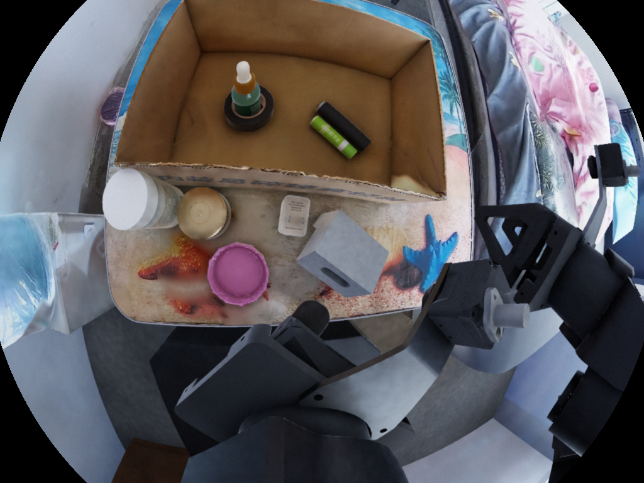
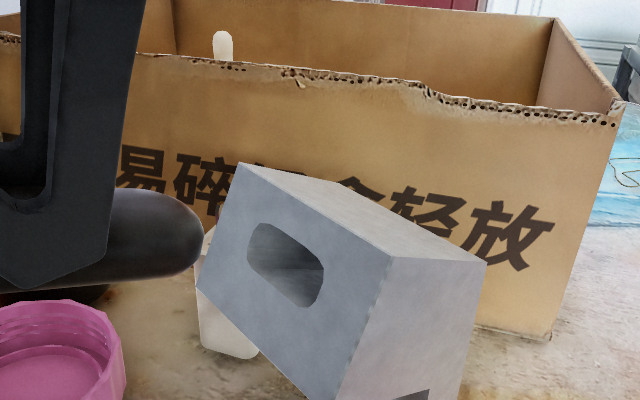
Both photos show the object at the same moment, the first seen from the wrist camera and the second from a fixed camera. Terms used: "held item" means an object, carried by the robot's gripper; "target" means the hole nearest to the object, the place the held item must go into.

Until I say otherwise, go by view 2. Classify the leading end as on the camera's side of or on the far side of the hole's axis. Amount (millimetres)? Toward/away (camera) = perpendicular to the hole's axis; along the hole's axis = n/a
camera's side, 0.3 mm
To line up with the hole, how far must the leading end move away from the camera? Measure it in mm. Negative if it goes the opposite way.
0.3
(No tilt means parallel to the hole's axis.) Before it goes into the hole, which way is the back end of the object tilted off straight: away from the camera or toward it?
The back end is tilted 8° away from the camera.
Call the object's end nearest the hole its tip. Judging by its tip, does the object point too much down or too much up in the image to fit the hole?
up
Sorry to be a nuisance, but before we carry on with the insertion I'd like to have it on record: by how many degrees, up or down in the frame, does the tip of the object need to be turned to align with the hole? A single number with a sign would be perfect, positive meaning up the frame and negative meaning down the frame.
-6°
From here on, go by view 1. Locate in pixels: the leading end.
(321, 304)
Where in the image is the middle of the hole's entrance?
(335, 277)
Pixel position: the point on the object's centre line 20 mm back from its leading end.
(307, 323)
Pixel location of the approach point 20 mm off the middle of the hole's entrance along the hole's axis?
(325, 296)
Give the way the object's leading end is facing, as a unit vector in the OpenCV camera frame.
[0.58, -0.73, 0.37]
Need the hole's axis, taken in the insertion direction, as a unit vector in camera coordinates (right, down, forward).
[0.45, -0.75, 0.49]
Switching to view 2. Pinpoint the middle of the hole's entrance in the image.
(282, 262)
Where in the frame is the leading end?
(193, 228)
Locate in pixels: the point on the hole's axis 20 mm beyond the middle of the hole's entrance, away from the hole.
(223, 260)
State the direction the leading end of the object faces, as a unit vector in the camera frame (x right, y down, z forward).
[0.78, 0.00, 0.63]
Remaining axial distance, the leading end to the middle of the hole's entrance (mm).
29.6 mm
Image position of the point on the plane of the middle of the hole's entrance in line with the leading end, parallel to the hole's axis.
(285, 236)
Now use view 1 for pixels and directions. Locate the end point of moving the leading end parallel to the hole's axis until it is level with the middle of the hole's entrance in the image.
(337, 275)
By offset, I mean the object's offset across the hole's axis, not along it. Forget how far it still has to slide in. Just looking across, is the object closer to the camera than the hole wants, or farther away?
closer
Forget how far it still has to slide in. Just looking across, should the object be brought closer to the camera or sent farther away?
farther away
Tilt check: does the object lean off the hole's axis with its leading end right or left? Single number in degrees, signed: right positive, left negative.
8
